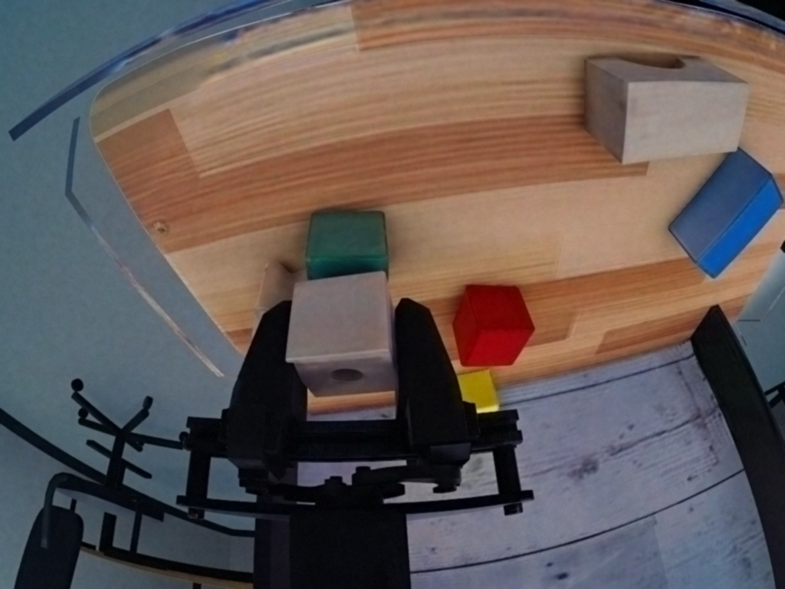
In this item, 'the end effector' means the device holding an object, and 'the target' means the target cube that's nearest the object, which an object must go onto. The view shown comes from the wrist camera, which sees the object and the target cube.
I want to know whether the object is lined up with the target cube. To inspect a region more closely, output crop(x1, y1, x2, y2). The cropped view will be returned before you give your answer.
crop(240, 170, 470, 400)
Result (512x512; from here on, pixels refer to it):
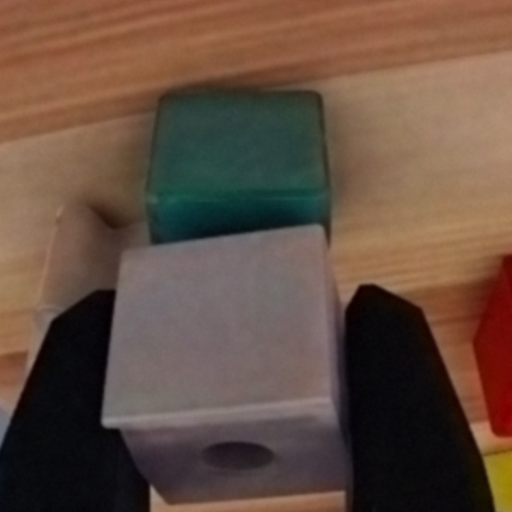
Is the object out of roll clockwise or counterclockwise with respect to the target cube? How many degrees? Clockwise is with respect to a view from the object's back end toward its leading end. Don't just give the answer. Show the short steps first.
Across its leading end, its midline runs from (148, 303) to (336, 280)
Matched to the target cube, that would run from (145, 293) to (337, 290)
So it's rolled about 10° counterclockwise
Answer: 10 degrees counterclockwise
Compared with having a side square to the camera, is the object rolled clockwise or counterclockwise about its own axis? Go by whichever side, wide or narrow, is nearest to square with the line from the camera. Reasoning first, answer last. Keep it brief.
Across its leading end, its midline runs from (148, 303) to (336, 280)
Square to the camera, that would run from (144, 290) to (337, 294)
So it's rolled about 13° counterclockwise
Answer: counterclockwise
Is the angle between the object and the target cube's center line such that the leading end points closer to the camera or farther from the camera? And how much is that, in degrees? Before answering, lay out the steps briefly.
If it were straight, the object would be seen about 48° from end-on
It's seen about 54° from end-on
Its back end leans 54 - 48 = 6° farther from the camera, so its leading end points closer to the camera
Answer: 6 degrees closer
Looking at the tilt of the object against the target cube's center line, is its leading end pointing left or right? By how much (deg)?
0 degrees
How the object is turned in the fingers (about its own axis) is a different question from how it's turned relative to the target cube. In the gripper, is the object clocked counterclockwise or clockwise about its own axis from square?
counterclockwise
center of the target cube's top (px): (240, 263)
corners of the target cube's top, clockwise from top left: (141, 197), (332, 193), (326, 319), (162, 323)
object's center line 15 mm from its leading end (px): (239, 375)
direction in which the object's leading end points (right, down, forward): [-0.05, -0.80, 0.60]
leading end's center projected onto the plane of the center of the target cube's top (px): (241, 259)
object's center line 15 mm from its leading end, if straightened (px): (240, 368)
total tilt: 6 degrees
